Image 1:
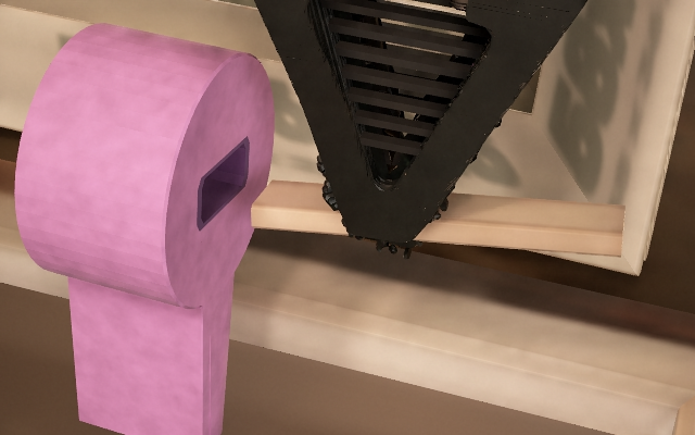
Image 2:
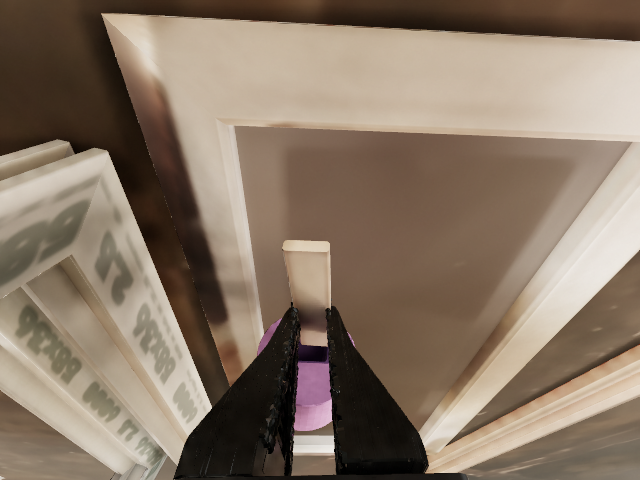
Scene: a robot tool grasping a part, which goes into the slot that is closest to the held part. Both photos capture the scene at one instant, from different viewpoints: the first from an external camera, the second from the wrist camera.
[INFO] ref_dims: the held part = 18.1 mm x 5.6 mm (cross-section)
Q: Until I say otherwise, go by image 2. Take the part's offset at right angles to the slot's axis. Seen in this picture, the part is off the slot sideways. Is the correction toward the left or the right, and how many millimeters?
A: Toward the left, 4.2 mm

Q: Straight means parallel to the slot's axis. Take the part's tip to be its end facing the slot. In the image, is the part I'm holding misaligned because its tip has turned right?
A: Yes

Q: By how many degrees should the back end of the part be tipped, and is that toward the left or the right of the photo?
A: 7°, toward the right.

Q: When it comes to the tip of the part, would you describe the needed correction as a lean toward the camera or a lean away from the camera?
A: Toward

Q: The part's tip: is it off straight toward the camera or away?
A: Away, by 7°.

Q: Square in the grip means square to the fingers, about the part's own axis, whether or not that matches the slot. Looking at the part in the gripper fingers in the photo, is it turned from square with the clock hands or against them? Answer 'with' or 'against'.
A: with

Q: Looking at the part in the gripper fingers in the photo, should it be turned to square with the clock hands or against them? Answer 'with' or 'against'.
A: against

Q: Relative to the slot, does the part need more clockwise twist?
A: No.

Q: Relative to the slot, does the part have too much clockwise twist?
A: Yes.

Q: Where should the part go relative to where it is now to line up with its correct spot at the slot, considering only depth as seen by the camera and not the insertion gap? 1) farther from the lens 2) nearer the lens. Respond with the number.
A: 2

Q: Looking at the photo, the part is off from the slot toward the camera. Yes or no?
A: No
